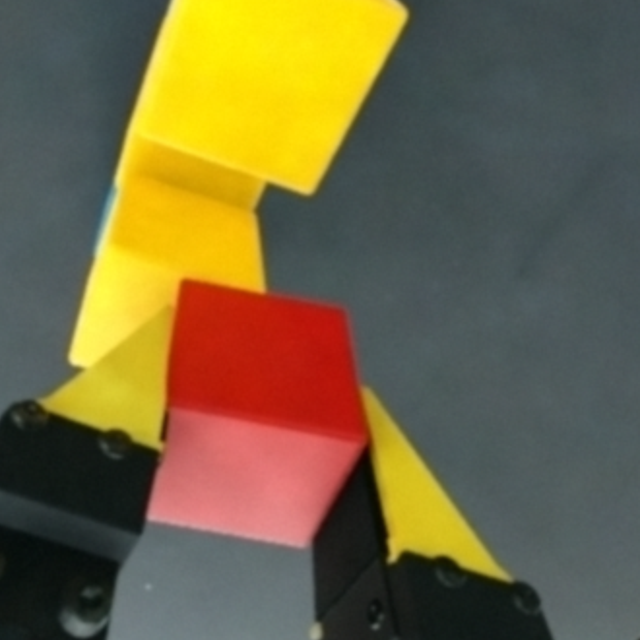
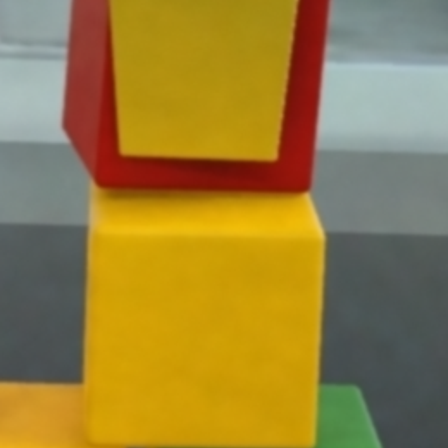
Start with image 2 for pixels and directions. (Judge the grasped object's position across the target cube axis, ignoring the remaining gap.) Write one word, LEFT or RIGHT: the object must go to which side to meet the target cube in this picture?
RIGHT
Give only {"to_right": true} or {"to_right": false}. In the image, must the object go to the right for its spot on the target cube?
{"to_right": true}
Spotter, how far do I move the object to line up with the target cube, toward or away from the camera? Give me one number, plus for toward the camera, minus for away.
+15.5 mm
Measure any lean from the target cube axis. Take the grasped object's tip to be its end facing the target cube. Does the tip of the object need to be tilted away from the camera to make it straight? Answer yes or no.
no
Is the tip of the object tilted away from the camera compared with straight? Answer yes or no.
yes
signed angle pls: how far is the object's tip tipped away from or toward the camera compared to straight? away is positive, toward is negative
+2.5°
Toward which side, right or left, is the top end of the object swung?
right
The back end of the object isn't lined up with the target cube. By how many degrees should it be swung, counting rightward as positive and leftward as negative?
-2.7°
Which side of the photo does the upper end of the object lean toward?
The right.
